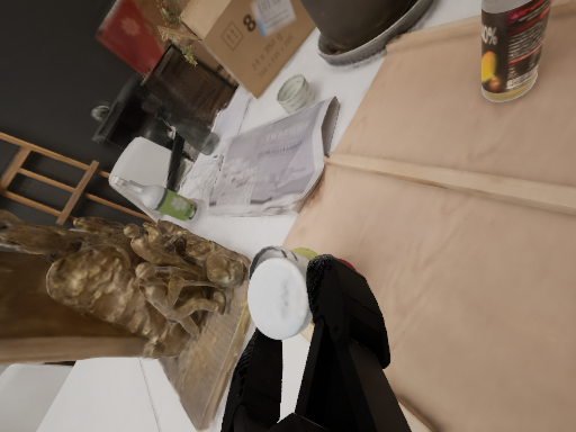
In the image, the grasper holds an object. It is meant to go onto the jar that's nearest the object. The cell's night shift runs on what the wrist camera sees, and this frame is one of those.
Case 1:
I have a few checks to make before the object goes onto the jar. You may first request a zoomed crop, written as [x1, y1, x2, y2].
[230, 172, 490, 432]
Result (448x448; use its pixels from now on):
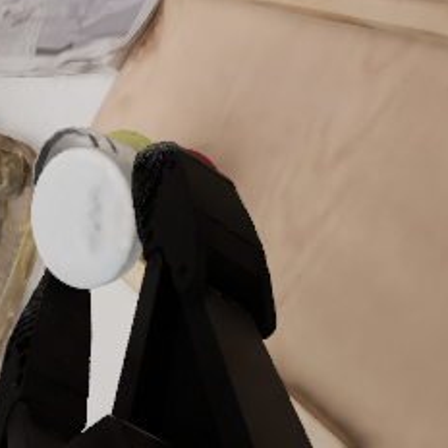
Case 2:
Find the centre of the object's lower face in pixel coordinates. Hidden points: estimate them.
[92, 212]
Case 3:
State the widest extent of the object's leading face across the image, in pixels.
138 px
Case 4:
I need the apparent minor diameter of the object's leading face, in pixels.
102 px
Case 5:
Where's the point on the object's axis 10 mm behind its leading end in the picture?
[78, 214]
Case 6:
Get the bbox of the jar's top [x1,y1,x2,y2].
[32, 126, 96, 213]
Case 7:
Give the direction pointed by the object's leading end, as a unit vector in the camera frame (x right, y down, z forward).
[0.59, 0.19, 0.78]
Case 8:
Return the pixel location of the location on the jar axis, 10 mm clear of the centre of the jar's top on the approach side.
[51, 165]
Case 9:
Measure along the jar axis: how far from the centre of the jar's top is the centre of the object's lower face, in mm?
28.0 mm
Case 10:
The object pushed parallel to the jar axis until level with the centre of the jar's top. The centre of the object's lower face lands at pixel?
[125, 219]
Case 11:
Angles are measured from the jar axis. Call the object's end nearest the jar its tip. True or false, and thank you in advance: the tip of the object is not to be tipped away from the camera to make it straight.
True
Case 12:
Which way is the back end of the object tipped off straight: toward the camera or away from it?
The back end is tipped toward the camera.
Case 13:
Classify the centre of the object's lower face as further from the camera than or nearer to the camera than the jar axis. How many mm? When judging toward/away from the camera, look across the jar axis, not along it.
nearer, 53.0 mm
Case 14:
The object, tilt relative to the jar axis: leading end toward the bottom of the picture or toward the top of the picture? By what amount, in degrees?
up, 11°
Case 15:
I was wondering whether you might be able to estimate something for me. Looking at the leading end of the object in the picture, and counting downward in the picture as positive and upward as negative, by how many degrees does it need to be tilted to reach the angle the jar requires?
+11°
